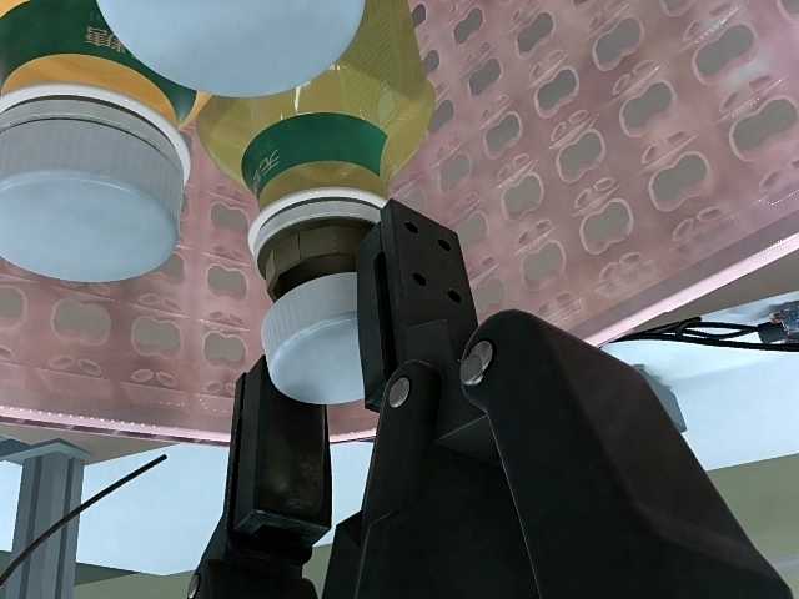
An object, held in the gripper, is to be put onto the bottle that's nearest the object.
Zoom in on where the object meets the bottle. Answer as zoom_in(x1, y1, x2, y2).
zoom_in(220, 160, 470, 410)
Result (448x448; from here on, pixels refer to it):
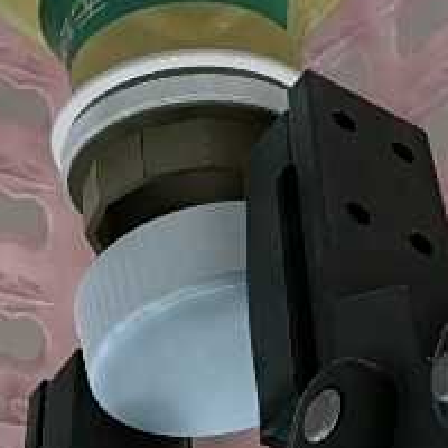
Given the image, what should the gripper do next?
Tilt the object's tail end 6° left and 9° farther from the camera, pivoting on its leading end. Shift the object 2.1 mm closer to the camera. Then push it straight on.
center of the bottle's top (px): [202, 231]
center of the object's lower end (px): [212, 291]
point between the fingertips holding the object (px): [212, 267]
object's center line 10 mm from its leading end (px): [226, 348]
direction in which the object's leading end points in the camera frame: [-0.25, -0.76, 0.60]
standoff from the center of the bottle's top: 8.8 mm
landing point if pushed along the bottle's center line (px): [206, 238]
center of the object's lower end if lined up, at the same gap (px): [207, 285]
